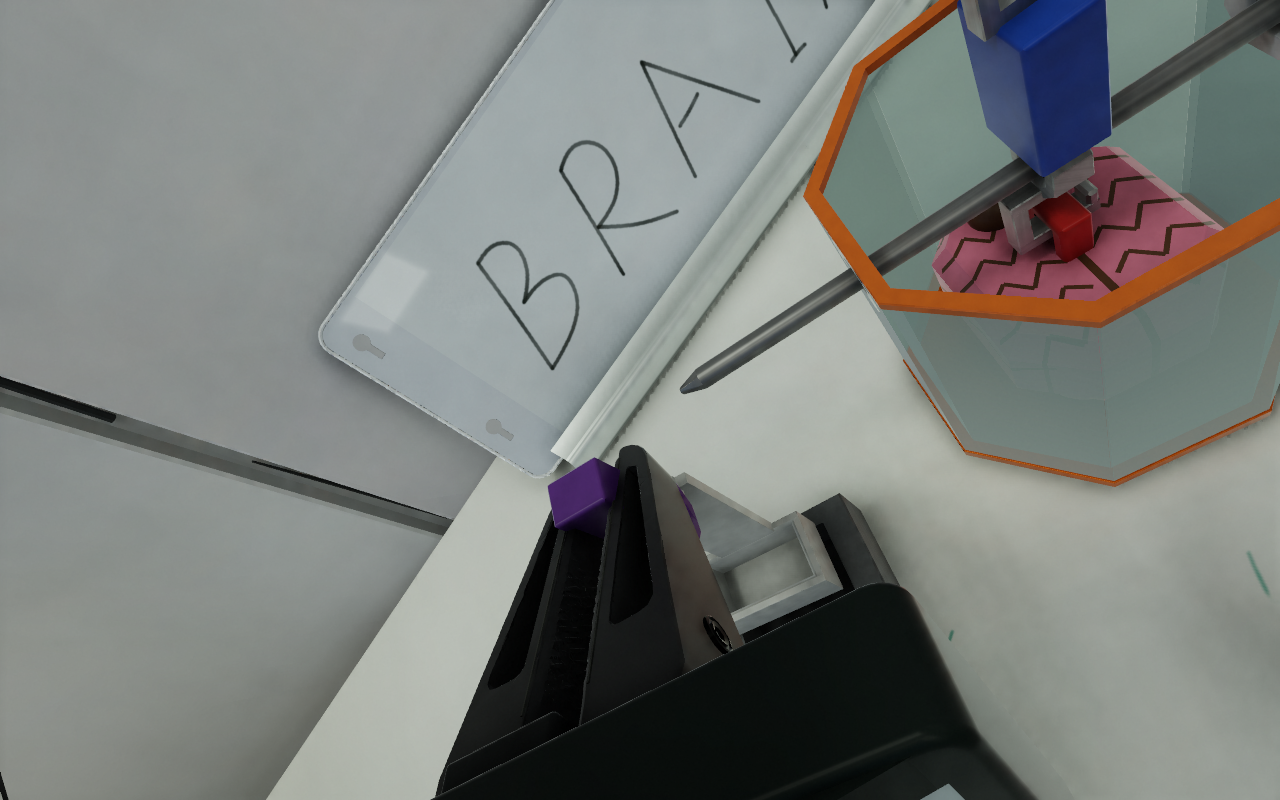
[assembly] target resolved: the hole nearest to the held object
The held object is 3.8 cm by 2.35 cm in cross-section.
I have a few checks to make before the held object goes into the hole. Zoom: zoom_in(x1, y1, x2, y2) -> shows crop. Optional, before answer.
zoom_in(450, 270, 980, 800)
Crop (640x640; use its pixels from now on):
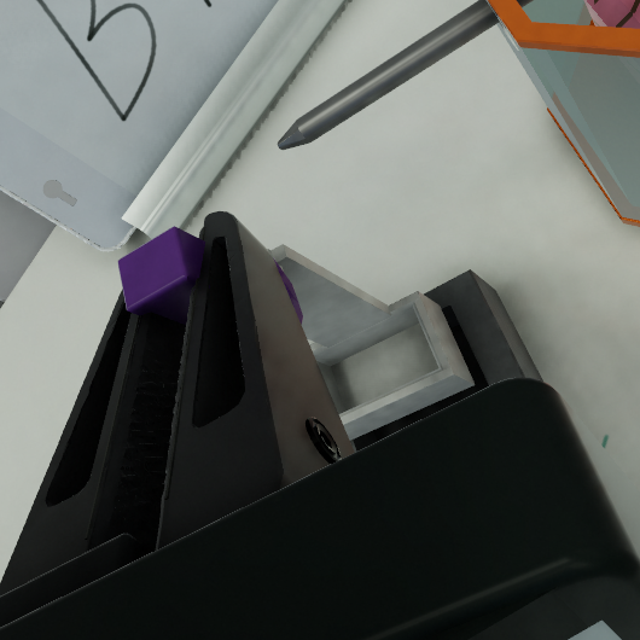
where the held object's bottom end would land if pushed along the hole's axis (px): (398, 374)
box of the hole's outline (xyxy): [326, 303, 492, 454]
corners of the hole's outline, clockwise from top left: (326, 366), (449, 303), (492, 392), (358, 454)
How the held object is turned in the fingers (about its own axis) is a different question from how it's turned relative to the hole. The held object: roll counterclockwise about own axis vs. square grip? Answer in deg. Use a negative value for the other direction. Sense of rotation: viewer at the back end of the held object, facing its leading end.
-2.4
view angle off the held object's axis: 24.3°
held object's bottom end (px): (394, 372)
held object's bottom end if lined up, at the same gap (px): (399, 376)
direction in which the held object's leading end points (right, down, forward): [0.55, 0.37, 0.75]
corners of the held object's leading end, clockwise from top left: (322, 362), (439, 304), (475, 385), (348, 441)
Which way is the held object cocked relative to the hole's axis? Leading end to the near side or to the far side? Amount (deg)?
far side, 0.8°
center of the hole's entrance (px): (404, 378)
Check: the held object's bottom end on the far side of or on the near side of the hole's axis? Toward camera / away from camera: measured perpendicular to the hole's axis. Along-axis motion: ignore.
far side
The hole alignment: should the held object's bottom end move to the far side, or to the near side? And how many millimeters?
near side, 1.9 mm
